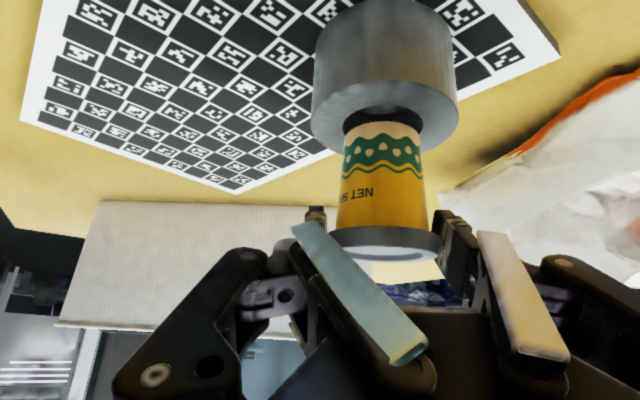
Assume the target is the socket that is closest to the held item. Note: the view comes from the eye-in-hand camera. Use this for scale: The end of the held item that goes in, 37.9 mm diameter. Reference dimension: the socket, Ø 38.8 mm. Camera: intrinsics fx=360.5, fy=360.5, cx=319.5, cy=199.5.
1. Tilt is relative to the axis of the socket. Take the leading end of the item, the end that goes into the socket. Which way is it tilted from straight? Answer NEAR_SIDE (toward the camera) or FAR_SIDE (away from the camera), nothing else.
NEAR_SIDE
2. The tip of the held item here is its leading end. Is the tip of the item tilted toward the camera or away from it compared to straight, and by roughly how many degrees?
Toward the camera, 4°
